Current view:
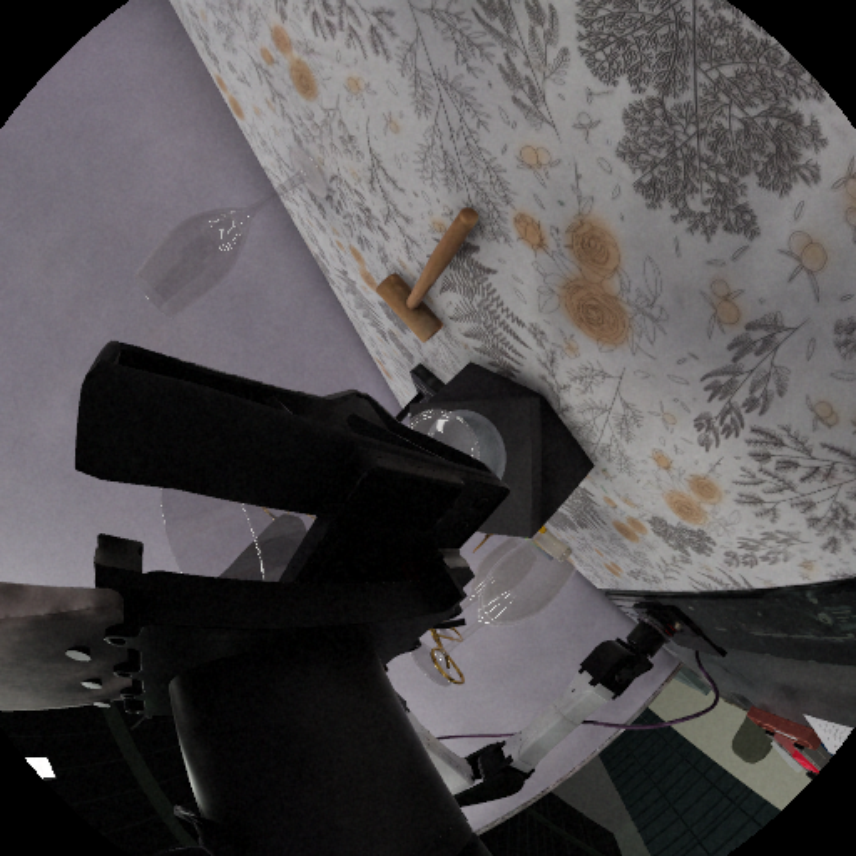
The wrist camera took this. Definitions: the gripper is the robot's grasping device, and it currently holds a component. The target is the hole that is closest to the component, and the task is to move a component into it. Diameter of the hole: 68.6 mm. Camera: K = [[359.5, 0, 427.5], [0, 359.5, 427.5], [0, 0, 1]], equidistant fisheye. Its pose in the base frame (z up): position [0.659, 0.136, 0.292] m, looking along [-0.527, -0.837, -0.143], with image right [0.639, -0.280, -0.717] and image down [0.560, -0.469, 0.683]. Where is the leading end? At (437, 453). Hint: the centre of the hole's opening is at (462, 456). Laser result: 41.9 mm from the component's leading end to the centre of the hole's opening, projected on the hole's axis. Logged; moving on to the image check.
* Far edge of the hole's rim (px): (429, 463)
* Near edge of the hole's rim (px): (498, 448)
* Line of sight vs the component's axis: 24 deg
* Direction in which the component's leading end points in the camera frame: [0.40, -0.09, 0.91]
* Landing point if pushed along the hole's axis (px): (462, 448)
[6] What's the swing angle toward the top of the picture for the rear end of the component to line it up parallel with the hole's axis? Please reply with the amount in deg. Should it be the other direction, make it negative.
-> 4
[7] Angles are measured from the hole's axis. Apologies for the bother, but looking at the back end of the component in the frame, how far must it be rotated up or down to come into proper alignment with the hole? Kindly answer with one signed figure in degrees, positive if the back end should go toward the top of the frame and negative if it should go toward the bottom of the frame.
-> +4°
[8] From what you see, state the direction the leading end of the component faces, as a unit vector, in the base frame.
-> [-0.28, -0.84, -0.47]
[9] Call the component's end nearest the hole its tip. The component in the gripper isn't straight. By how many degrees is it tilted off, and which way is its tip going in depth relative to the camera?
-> 9°, tip away from the camera
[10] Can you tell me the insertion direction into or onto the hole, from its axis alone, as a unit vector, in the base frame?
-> [-0.12, -0.83, -0.54]
